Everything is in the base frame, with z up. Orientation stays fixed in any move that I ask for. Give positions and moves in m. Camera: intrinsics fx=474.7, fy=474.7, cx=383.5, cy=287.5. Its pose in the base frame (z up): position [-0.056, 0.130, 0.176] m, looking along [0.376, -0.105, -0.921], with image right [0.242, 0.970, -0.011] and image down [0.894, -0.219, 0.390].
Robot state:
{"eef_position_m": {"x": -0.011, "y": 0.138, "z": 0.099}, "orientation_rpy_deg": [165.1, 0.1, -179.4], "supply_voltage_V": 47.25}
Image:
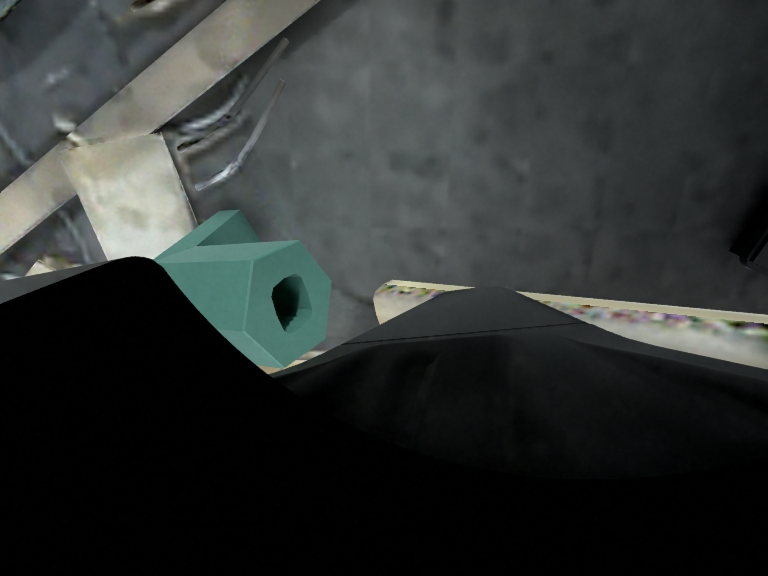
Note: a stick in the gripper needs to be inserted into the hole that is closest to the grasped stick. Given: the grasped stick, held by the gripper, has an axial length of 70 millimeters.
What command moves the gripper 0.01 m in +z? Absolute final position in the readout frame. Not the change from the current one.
{"x": -0.011, "y": 0.138, "z": 0.109}
